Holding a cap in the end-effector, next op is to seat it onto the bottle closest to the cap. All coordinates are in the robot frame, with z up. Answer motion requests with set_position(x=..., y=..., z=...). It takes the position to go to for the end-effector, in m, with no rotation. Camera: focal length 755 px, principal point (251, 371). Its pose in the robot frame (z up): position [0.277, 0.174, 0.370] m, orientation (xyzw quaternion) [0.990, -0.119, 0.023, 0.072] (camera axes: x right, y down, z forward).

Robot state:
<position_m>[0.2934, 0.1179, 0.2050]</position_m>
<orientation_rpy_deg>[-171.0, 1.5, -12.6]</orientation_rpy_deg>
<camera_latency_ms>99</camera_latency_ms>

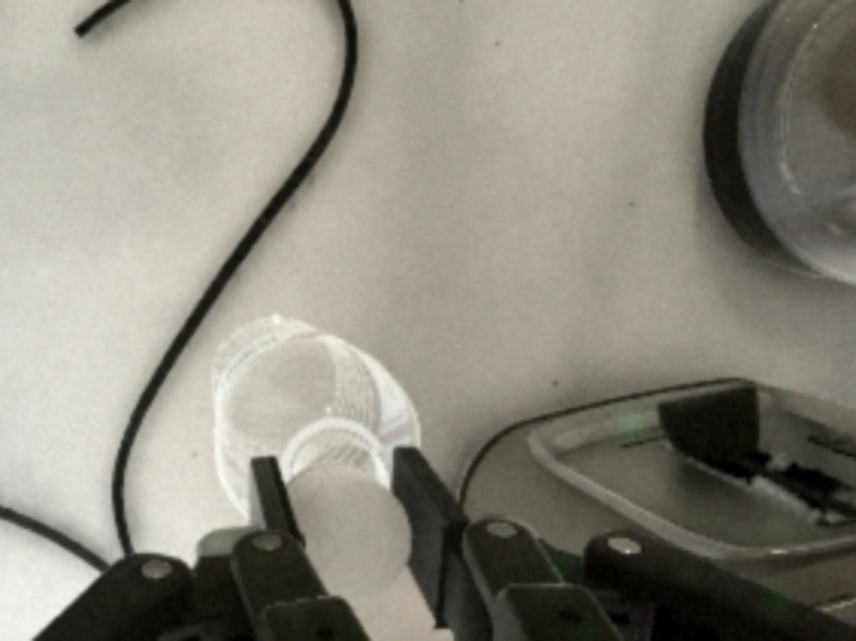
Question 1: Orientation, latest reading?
[-171.0, 1.5, -12.6]
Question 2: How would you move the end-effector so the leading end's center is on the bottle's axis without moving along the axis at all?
set_position(x=0.2993, y=0.1201, z=0.2050)
